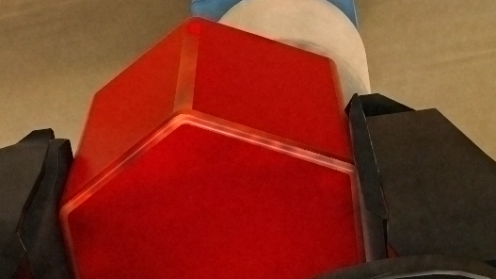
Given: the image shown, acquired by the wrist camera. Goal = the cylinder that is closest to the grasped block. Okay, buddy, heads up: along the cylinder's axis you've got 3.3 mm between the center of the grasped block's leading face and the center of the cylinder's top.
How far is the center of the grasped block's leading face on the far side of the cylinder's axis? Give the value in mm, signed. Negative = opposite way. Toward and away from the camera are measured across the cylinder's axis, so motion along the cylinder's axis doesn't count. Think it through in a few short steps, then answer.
Leading end at [221, 140], cylinder at [280, 126]
Gap along the axis ≈ 3.3 mm
Pushed straight on, it lands at [222, 132]
Its miss has a component of 13.5 px away from the camera
Scale that way ≈ 5.79 px/mm
Offset = 13.5 / 5.79 = 2.3 mm
Answer: 2.3

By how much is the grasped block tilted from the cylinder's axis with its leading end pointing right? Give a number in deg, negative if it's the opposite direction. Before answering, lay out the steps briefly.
Leading end at [221, 140]
30 mm back along its center line: [216, 229]
If it were straight, that would be at [204, 228]
The difference has a component of 12.6 px right
At about 7.5 px/mm, that's 12.6 / 7.5 = 1.7 mm
Its rear end leans asin(1.7 / 30) = 3° that way, so its leading end points left
Answer: -3
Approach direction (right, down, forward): [0.14, -0.38, 0.91]
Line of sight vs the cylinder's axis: 22°
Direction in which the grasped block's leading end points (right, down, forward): [0.09, -0.38, 0.92]
